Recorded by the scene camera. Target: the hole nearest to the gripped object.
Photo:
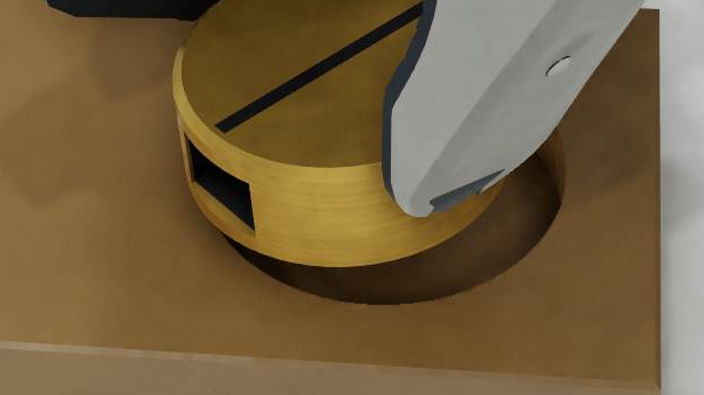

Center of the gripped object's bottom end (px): (348, 155)
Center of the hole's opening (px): (383, 164)
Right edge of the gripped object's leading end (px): (512, 147)
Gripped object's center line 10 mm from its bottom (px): (343, 95)
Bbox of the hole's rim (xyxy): [201, 38, 566, 304]
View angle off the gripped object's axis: 47°
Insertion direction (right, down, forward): [0.02, 0.72, 0.70]
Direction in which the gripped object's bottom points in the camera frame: [0.07, 0.75, 0.66]
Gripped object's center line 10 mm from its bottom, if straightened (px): (347, 98)
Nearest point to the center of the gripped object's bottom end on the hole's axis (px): (383, 128)
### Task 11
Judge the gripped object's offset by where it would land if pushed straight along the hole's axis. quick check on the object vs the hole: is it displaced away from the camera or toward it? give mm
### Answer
toward the camera, 4.5 mm
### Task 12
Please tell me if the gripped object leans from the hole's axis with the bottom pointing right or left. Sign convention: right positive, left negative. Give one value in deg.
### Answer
3
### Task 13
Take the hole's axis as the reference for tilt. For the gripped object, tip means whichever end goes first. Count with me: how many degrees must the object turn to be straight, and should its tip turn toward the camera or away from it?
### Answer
3 degrees, away from the camera.
